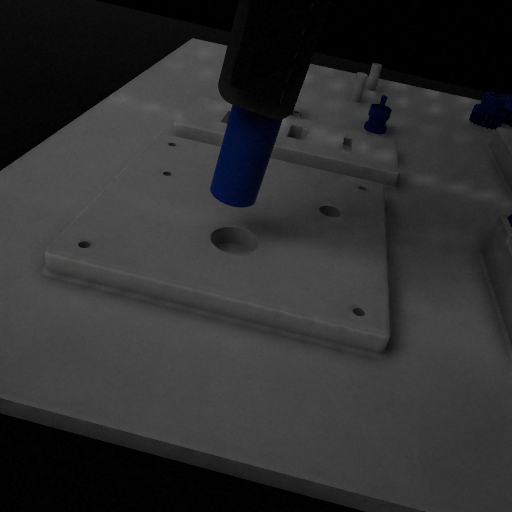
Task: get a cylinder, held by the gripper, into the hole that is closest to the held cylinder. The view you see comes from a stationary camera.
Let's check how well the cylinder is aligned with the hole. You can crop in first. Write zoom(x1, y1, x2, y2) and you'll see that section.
zoom(100, 40, 330, 270)
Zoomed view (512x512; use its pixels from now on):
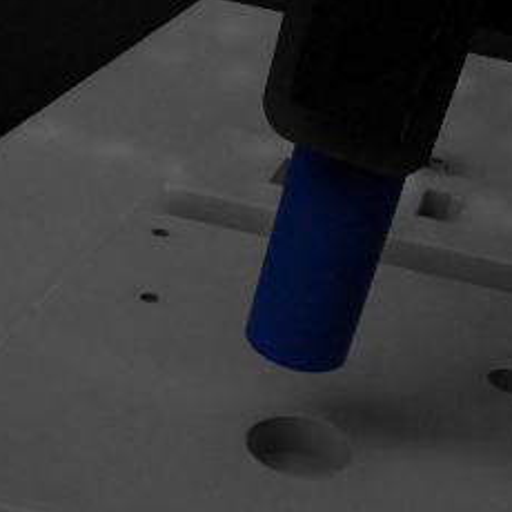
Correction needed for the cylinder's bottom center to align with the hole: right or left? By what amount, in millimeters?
3.2 mm right
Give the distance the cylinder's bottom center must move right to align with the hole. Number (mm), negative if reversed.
3.2
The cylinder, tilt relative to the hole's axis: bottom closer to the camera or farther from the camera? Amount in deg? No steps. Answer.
0.7 deg farther
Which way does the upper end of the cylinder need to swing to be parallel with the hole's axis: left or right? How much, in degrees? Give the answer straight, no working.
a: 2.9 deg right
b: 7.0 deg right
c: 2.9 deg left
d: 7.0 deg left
d
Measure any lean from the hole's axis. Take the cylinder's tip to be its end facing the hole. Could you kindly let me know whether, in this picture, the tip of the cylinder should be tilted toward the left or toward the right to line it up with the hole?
The tip should be tilted toward the right.
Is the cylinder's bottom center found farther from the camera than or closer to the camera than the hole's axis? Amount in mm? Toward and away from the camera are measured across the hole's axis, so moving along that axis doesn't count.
0.8 mm farther
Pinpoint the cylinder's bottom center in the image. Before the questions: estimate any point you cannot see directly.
(295, 345)
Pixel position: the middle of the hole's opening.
(300, 444)
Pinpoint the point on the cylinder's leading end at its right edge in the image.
(345, 359)
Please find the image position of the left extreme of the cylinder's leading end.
(244, 331)
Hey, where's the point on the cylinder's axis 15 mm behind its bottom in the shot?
(321, 258)
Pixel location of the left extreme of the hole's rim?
(246, 435)
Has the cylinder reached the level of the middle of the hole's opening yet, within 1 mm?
No
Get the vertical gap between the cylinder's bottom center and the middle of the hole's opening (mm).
17.1
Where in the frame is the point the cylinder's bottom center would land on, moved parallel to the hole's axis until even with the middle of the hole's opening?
(281, 438)
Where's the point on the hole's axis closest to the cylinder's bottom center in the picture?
(315, 351)
